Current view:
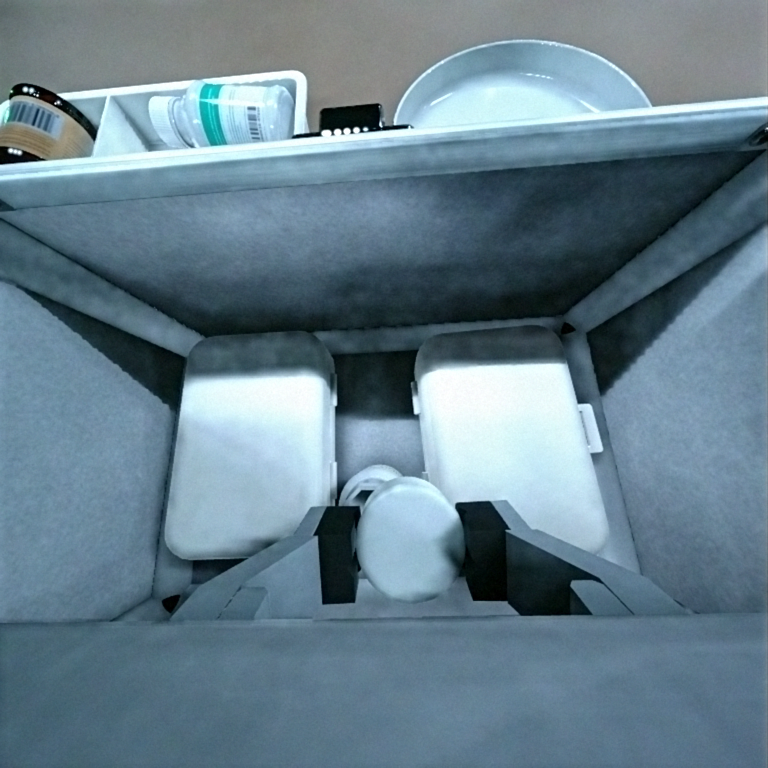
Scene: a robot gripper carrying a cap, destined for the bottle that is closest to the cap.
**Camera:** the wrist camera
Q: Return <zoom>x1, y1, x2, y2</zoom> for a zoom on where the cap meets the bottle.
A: <zoom>250, 400, 490, 640</zoom>
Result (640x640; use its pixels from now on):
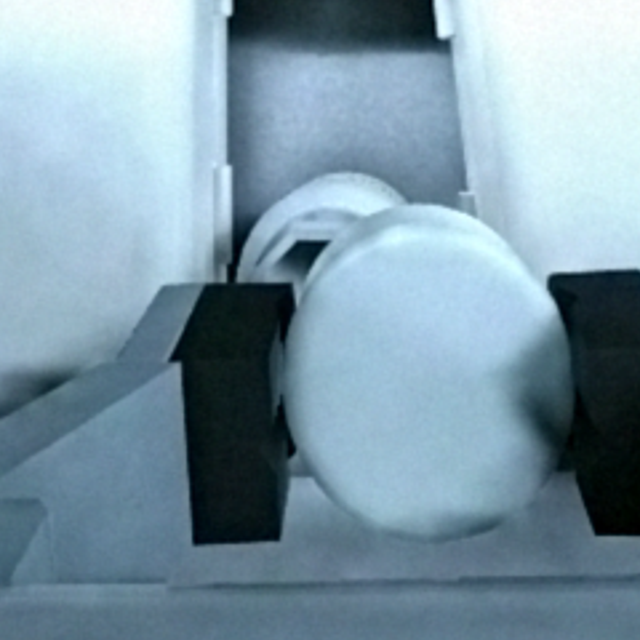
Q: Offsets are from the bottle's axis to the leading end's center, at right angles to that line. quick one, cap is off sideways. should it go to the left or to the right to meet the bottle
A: to the left
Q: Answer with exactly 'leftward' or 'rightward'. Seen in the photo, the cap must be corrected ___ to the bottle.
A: leftward
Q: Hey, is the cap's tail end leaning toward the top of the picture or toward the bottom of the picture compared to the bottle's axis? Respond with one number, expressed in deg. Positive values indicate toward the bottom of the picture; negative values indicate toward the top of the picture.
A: +3
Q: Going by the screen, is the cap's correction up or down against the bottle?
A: The correction is down on the screen.
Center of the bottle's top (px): (323, 314)
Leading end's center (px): (419, 334)
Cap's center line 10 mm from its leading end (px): (425, 365)
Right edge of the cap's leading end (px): (545, 334)
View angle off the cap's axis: 17°
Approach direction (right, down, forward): [0.05, 0.23, 0.97]
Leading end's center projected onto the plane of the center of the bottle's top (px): (415, 300)
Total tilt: 3°
